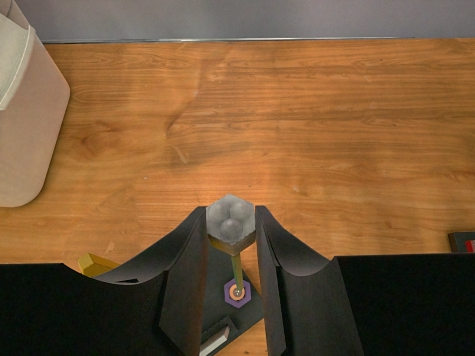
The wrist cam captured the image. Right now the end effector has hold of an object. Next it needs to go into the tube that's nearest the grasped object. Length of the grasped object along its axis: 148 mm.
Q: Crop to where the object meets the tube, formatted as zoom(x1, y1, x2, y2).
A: zoom(170, 240, 270, 340)
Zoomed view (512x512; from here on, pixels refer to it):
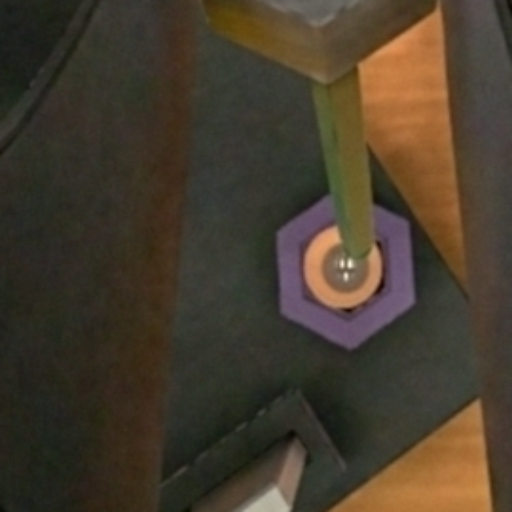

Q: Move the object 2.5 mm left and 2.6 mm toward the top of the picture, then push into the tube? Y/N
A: No. That move goes the wrong way. Tilt the object's back end 9.8° toward the bottom of the picture, pivoting on its leading end. Move the object 2.5 mm left and 2.6 mm toward the bottom of the picture. Then slide it straight in.

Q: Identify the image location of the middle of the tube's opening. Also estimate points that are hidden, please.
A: (342, 266)

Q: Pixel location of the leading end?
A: (358, 247)

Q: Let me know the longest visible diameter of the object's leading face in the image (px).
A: 30

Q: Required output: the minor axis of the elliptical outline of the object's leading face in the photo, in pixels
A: 28

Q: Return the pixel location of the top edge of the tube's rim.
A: (342, 232)

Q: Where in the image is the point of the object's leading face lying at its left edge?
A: (343, 247)

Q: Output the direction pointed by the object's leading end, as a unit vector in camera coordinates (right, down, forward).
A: [0.03, 0.49, 0.87]

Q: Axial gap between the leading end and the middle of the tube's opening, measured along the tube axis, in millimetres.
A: Can't tell exactly when looking along the axis: about 2 to 31 mm. A look from the side would settle it.

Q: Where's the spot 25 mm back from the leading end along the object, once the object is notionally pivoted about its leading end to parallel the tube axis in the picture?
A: (358, 244)

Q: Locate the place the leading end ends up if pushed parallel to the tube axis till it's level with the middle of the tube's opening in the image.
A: (357, 249)
